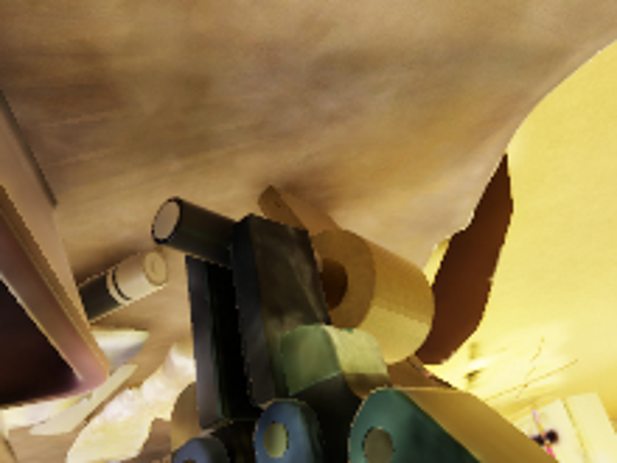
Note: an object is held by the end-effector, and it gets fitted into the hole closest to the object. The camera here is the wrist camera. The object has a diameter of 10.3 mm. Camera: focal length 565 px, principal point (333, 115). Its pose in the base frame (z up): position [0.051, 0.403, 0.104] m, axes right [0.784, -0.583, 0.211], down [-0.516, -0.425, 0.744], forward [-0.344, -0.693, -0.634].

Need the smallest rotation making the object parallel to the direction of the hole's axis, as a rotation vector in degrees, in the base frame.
[2, 0, -3]

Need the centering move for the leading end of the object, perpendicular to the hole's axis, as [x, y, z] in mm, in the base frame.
[-3.7, 0.0, -0.9]

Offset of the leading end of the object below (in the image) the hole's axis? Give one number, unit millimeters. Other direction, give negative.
-1.6

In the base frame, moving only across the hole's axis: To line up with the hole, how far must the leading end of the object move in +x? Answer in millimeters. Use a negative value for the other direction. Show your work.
Move down in the image ≈ 1.6 mm, along [-0.64, 0.00, 0.77]
Move away from the camera ≈ 3.4 mm, along [-0.77, 0.00, -0.64]
x: 1.6 × -0.64 + 3.4 × -0.77 = -3.6 mm
Final answer: -3.6

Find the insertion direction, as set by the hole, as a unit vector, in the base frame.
[0.00, -1.00, 0.00]

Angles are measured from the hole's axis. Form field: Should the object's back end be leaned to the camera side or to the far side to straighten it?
The back end should be leaned 3° to the camera side.

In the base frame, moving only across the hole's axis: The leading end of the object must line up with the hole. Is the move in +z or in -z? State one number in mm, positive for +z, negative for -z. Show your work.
Move down in the image ≈ 1.6 mm, along [-0.64, 0.00, 0.77]
Move away from the camera ≈ 3.4 mm, along [-0.77, 0.00, -0.64]
z: 1.6 × 0.77 + 3.4 × -0.64 = -0.9 mm
Final answer: -0.9

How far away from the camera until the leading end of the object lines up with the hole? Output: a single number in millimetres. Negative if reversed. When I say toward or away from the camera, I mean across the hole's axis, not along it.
3.4

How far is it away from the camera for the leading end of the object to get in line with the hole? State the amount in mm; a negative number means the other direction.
3.4
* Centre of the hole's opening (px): (325, 285)
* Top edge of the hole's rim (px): (334, 259)
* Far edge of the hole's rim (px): (307, 278)
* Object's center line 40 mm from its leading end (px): (183, 226)
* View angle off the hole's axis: 39 degrees
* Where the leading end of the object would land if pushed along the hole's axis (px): (337, 282)
